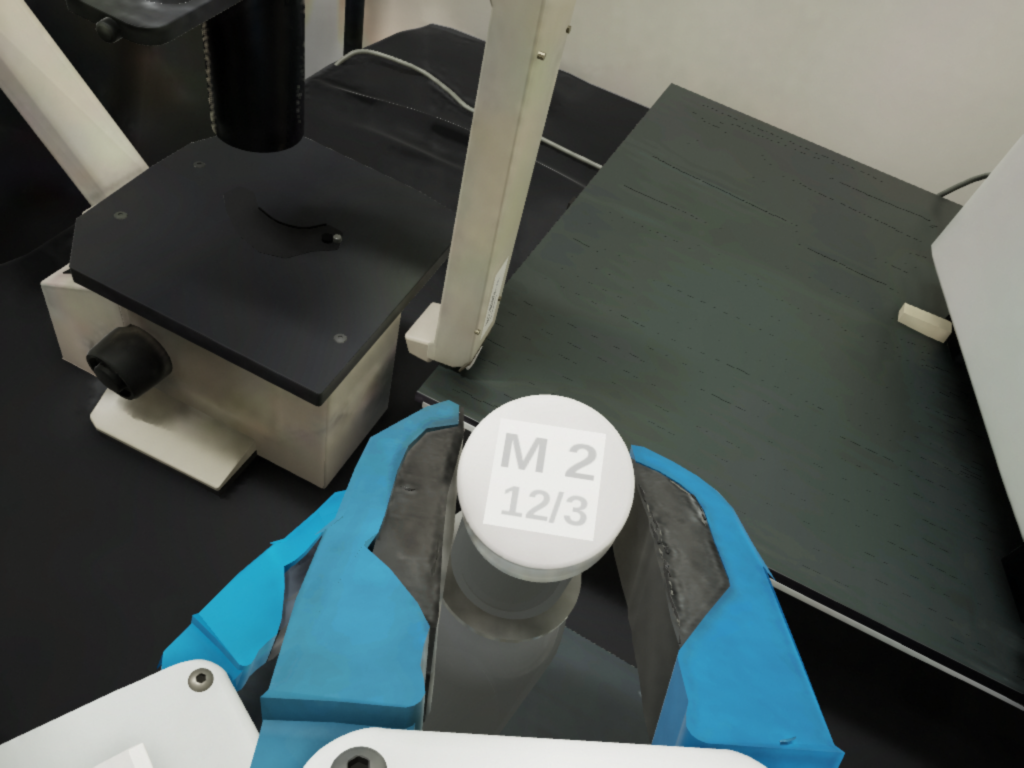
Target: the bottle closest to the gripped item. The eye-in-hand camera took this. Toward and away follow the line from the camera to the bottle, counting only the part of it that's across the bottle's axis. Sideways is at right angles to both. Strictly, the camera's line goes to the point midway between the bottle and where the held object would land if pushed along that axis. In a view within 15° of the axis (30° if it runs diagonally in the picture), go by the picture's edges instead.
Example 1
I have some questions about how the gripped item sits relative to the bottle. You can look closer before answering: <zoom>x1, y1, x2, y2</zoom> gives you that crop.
<zoom>420, 390, 670, 640</zoom>
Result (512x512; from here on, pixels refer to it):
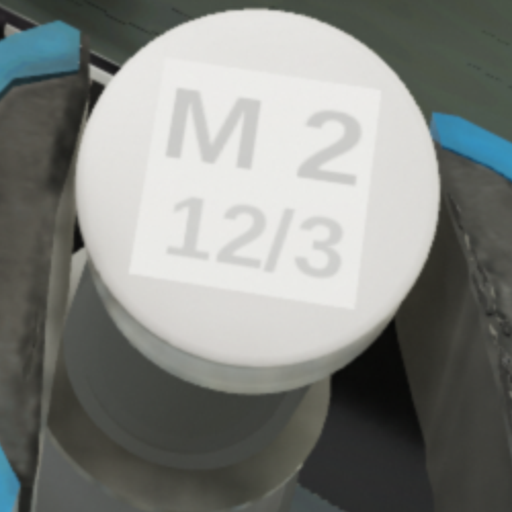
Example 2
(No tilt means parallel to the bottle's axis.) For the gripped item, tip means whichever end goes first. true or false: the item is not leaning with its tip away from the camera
false
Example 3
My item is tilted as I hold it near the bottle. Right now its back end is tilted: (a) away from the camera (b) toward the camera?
b
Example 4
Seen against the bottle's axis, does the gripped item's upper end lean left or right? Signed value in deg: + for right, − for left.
-3
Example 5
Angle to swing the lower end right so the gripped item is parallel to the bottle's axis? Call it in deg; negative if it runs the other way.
-3
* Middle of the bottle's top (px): (224, 266)
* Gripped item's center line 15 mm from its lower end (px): (253, 200)
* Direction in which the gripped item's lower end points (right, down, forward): [0.01, 0.32, 0.95]
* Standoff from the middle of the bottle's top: 11 mm
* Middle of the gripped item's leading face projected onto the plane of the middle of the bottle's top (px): (229, 267)
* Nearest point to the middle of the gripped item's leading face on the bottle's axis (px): (245, 221)
